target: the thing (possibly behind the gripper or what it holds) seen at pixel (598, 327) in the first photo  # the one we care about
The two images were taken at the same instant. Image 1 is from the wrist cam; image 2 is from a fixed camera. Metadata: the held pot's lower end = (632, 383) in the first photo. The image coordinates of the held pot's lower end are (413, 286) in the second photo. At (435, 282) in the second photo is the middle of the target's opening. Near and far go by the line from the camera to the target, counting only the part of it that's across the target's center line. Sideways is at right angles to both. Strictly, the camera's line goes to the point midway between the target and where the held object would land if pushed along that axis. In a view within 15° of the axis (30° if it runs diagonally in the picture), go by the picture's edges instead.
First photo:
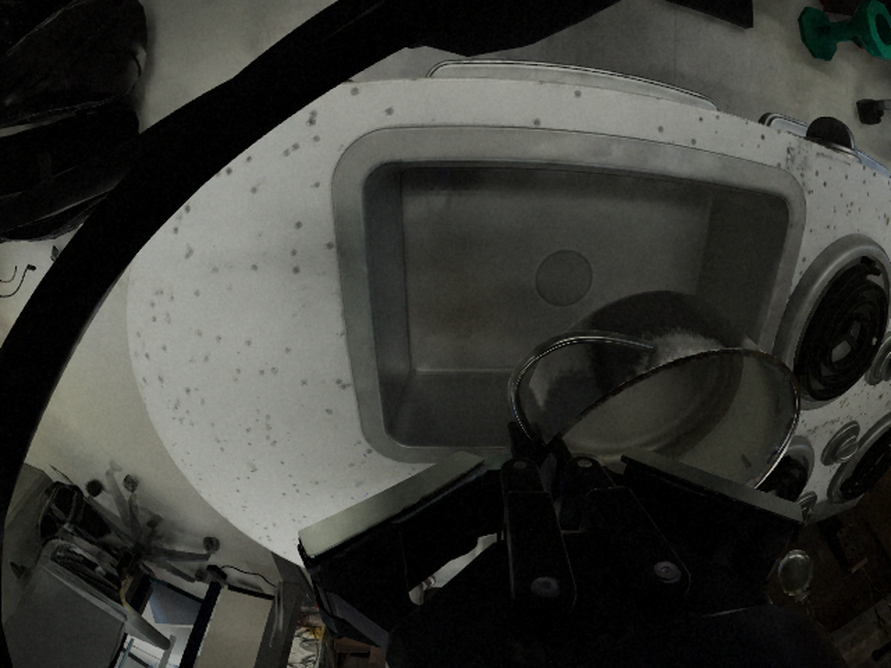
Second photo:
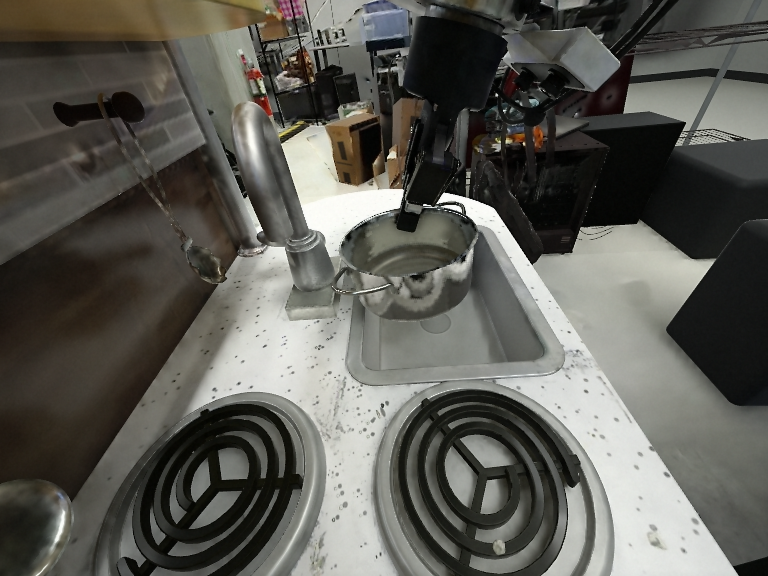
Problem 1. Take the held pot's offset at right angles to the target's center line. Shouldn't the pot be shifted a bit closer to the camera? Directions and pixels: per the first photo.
Yes

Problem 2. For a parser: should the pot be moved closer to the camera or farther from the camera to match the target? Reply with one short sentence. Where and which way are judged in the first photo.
It should be moved closer to the camera.

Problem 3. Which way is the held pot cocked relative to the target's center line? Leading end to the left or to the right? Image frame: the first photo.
Right

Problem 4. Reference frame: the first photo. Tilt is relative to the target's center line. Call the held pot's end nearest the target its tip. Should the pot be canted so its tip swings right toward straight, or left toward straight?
Left

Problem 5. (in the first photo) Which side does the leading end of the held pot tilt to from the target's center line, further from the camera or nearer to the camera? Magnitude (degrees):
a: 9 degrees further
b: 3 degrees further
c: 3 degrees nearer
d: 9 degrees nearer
c
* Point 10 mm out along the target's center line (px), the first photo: (604, 336)
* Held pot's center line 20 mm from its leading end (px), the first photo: (645, 409)
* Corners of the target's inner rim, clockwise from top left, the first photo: (359, 163), (792, 199), (722, 430), (387, 445)
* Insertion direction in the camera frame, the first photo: [0.02, -0.47, 0.88]
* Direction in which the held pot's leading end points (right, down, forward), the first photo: [0.04, -0.54, 0.84]
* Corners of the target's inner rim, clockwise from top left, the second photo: (369, 237), (480, 228), (550, 359), (361, 371)
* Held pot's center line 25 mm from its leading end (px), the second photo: (410, 267)
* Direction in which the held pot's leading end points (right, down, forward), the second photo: [0.17, 0.78, 0.61]
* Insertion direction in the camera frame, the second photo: [0.09, 0.77, 0.63]
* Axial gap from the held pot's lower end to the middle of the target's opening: 13 mm
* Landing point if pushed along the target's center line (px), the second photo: (413, 295)
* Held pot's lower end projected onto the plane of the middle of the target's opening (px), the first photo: (624, 370)
